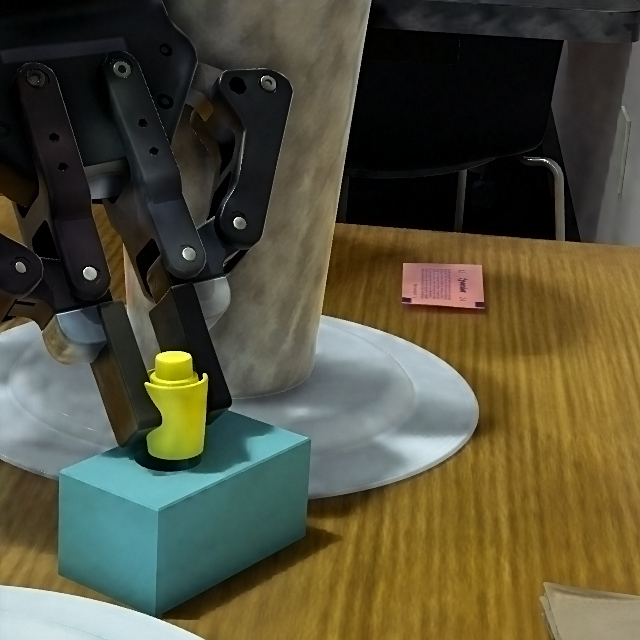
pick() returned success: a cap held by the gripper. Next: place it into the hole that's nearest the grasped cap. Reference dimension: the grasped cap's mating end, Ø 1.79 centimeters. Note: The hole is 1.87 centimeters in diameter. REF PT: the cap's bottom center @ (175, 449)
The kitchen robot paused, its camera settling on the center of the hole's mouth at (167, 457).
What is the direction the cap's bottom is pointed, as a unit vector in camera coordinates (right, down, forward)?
[0.00, 0.95, 0.30]
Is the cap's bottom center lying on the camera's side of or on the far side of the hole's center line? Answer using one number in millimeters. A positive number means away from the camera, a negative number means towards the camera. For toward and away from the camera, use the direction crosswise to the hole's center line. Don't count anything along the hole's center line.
-0.9
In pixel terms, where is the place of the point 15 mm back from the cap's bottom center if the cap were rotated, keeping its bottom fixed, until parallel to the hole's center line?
(177, 399)
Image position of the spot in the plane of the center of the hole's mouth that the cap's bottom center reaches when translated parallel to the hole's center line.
(175, 459)
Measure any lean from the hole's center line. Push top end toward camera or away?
toward
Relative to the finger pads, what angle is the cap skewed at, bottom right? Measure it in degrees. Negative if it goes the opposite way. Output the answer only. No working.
-4
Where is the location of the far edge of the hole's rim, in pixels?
(168, 444)
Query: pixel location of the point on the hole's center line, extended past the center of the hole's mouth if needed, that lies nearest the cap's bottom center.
(168, 448)
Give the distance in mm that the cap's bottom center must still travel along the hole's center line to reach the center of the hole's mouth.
2.8 mm
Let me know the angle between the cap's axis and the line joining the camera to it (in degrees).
68
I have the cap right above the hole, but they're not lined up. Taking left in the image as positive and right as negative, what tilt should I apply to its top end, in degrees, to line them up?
-3°
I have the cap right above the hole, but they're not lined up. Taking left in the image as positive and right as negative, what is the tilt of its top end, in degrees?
3°
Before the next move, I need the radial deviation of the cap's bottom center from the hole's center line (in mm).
2.2
